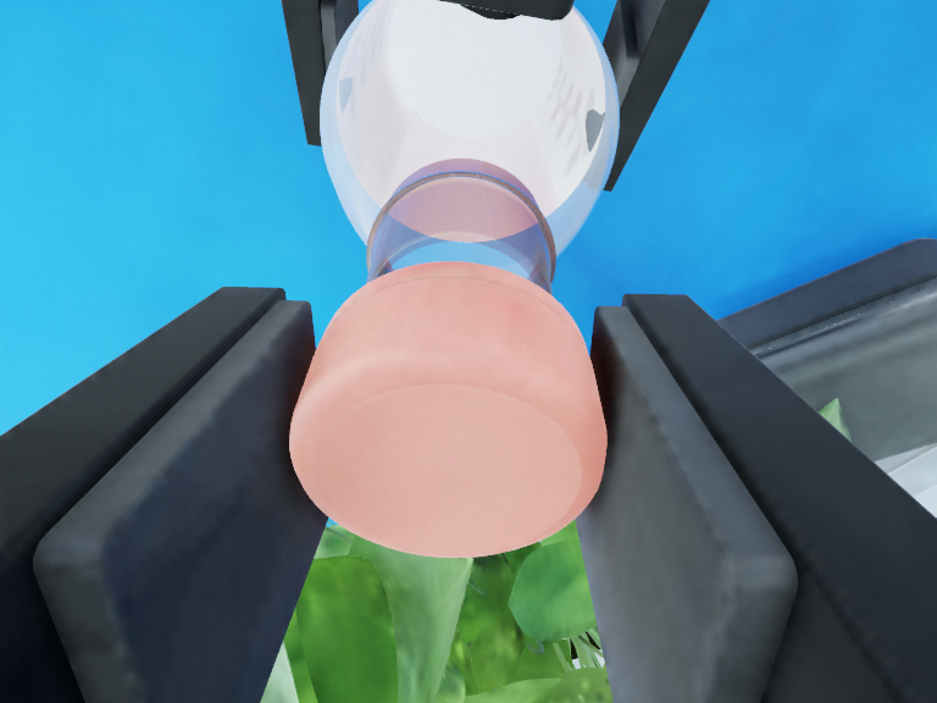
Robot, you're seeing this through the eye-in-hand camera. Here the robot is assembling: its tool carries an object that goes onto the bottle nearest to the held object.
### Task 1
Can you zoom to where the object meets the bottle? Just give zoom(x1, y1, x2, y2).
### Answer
zoom(180, 213, 670, 703)
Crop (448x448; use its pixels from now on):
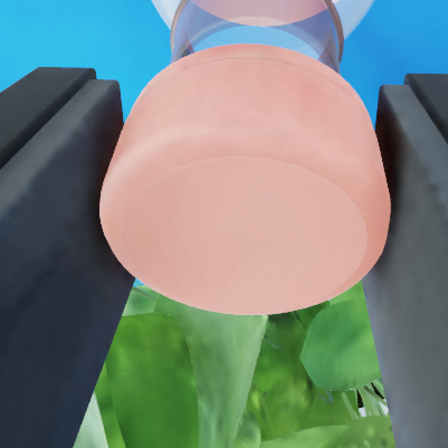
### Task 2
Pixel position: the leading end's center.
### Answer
[250, 146]
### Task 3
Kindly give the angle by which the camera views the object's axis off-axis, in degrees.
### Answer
42
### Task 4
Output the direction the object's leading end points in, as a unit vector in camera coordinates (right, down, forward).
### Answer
[0.02, -0.64, 0.77]
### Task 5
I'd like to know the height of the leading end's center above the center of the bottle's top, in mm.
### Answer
13.4
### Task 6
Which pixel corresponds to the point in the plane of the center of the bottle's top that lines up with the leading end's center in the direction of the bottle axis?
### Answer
[255, 84]
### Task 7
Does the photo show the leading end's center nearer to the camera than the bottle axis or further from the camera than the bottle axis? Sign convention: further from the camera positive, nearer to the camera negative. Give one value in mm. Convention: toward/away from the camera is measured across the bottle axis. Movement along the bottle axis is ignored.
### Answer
-1.8
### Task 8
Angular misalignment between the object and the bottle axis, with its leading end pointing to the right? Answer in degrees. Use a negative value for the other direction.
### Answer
0
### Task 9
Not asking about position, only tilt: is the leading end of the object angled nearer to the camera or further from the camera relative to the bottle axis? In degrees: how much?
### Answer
1° nearer
